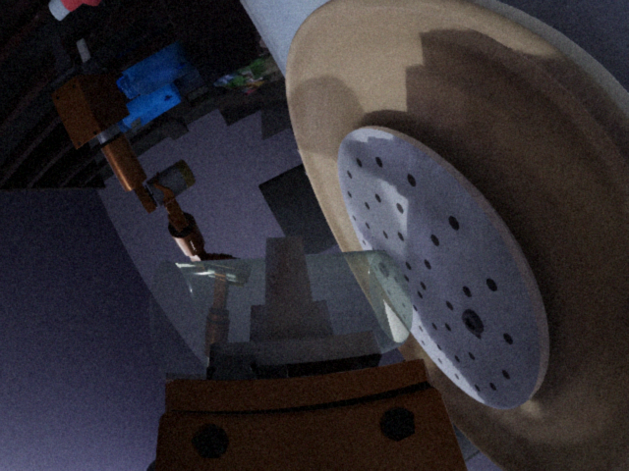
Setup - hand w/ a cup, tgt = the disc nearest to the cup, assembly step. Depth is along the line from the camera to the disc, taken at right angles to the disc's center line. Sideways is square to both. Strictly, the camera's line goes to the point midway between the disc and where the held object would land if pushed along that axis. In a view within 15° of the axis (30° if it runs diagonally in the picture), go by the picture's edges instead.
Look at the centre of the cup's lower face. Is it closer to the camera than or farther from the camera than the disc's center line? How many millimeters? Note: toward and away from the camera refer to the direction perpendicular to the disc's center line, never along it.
9.3 mm farther
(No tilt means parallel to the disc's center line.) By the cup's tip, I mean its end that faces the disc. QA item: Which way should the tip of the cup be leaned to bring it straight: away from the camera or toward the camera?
The tip should be leaned 14° toward the camera.
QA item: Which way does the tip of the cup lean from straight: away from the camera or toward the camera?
The tip leans 14° away from the camera.
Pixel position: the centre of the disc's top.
[414, 282]
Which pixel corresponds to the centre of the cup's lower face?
[388, 298]
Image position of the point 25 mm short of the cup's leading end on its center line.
[346, 308]
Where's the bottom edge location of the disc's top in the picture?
[484, 405]
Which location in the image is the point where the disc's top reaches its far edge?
[388, 299]
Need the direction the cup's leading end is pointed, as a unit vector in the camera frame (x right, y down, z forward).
[0.97, -0.15, 0.21]
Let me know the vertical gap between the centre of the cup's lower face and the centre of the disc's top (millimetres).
14.9
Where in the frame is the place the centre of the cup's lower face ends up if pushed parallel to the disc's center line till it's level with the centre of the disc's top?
[410, 284]
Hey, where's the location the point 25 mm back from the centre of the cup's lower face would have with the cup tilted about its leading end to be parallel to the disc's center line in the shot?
[349, 320]
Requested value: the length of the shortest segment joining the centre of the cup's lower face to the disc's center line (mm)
9.4
